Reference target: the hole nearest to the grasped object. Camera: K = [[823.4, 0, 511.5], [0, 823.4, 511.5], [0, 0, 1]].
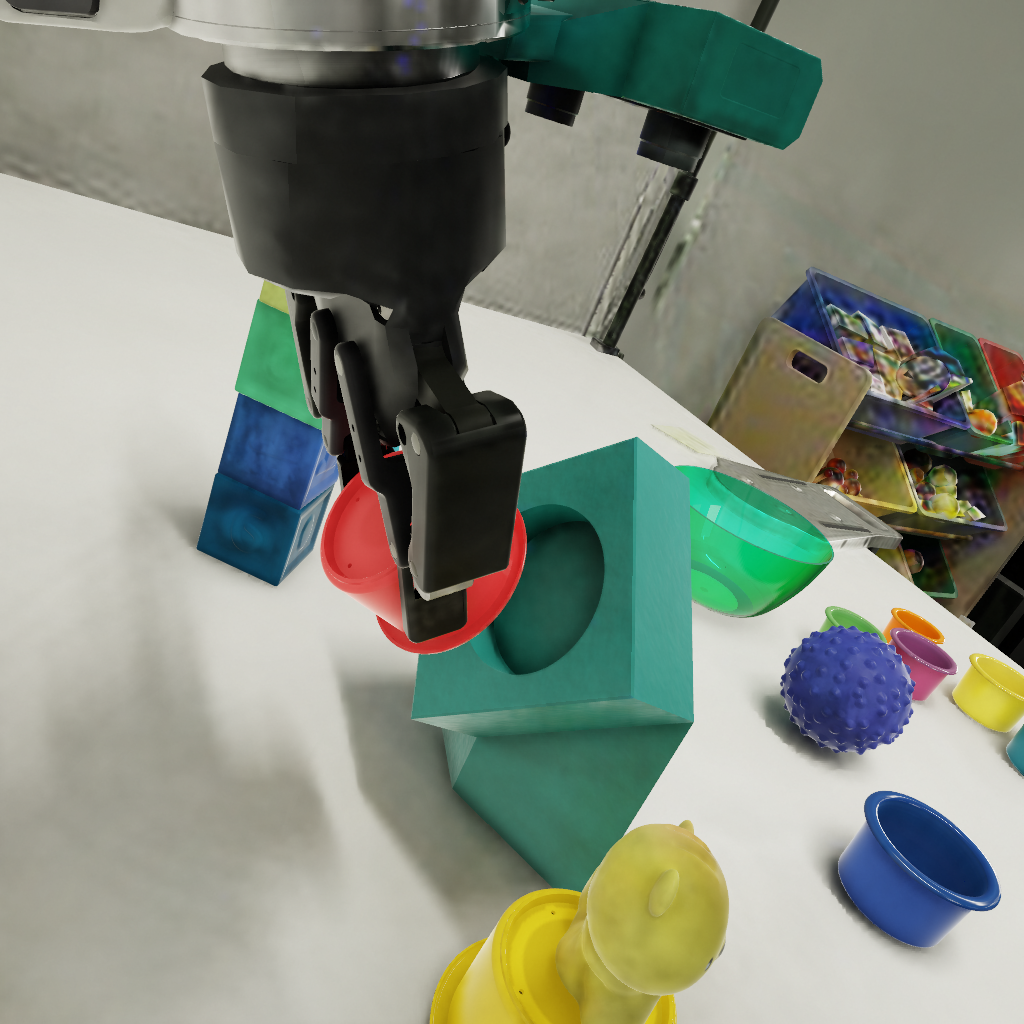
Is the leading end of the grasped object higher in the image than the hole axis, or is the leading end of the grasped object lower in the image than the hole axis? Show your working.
Leading end at (450, 568), hole at (530, 586)
Gap along the axis ≈ 41.8 mm
Pushed straight in, it lands at (519, 601)
Its miss has a component of 17.7 px down in the image
Scale that way ≈ 2.4 px/mm
Offset = 17.7 / 2.4 = 7.4 mm
Final answer: Lower
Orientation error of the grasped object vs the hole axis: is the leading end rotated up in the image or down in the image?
Down
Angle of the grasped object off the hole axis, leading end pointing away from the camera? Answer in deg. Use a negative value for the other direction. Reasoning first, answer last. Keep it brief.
Leading end at (450, 568)
30 mm back along its center line: (402, 533)
If it were straight, that would be at (393, 542)
The difference has a component of 3.0 px closer to the camera
At about 1.68 px/mm, that's 3.0 / 1.68 = 1.8 mm
Its rear end leans asin(1.8 / 30) = 3° that way, so its leading end points farther from the camera
Final answer: 3
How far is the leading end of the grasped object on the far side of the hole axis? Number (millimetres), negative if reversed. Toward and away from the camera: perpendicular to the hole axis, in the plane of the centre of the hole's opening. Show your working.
Leading end at (450, 568), hole at (530, 586)
Gap along the axis ≈ 41.8 mm
Pushed straight in, it lands at (519, 601)
Its miss has a component of 3.7 px farther from the camera
Scale that way ≈ 1.73 px/mm
Offset = 3.7 / 1.73 = 2.1 mm
Final answer: 2.1
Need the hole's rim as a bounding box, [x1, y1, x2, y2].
[464, 504, 604, 674]
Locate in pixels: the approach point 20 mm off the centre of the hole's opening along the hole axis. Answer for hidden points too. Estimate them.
(499, 571)
